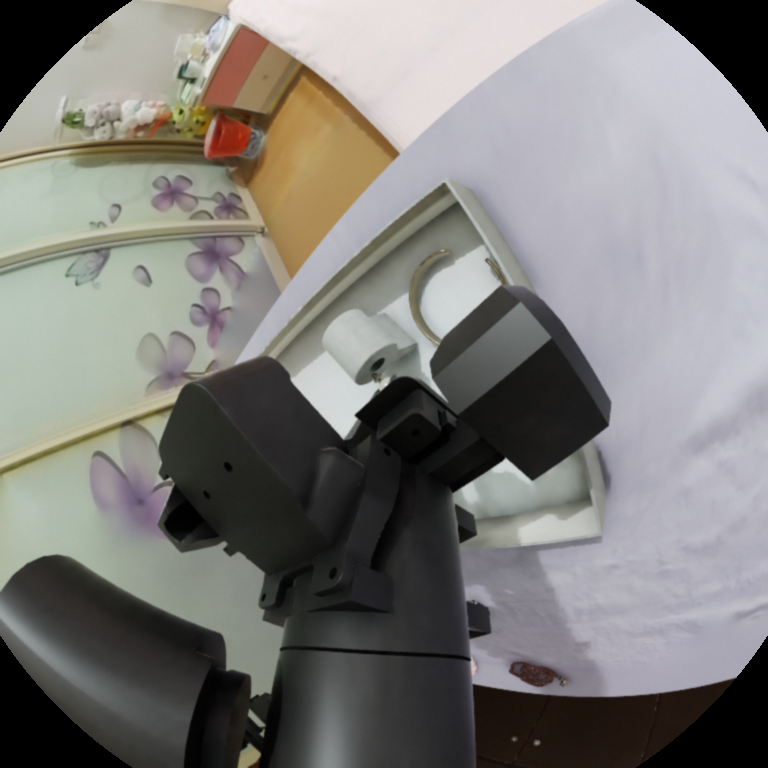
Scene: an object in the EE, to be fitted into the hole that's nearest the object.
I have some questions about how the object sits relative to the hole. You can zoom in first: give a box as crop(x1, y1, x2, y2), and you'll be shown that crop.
crop(330, 330, 430, 430)
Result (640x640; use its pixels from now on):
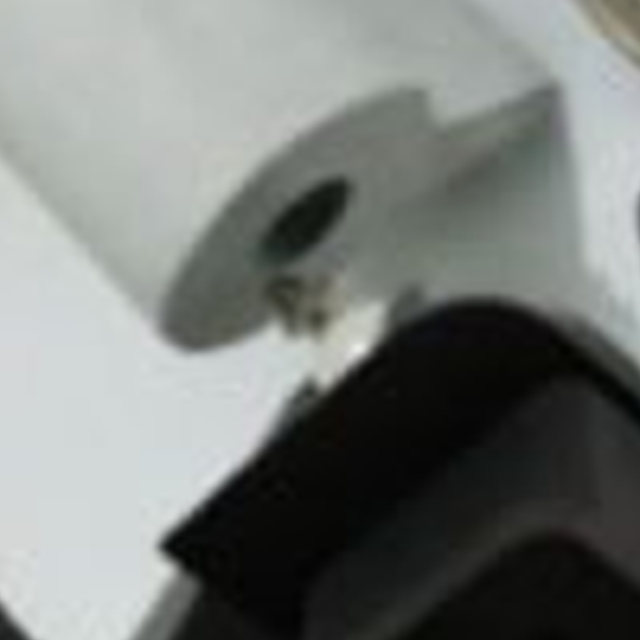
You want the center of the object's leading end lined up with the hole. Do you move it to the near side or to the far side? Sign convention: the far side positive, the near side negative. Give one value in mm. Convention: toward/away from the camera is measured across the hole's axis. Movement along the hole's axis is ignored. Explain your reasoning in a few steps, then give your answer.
Leading end at (274, 282), hole at (302, 226)
Gap along the axis ≈ 1.3 mm
Pushed straight in, it lands at (266, 273)
Its miss has a component of 9.3 px to the far side
Scale that way ≈ 3.64 px/mm
Offset = 9.3 / 3.64 = 2.6 mm
=> -2.6
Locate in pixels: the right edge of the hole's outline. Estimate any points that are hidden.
(349, 181)
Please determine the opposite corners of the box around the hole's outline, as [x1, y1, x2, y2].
[253, 178, 351, 272]
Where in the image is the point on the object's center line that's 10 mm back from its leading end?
(349, 343)
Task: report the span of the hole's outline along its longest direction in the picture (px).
128
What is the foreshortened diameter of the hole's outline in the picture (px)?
46
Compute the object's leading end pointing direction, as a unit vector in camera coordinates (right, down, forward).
[-0.75, -0.61, 0.26]
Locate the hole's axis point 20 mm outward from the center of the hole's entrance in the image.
(438, 367)
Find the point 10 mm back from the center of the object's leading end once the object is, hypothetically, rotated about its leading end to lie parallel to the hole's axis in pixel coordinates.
(339, 352)
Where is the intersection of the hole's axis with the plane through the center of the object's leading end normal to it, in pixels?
(311, 234)
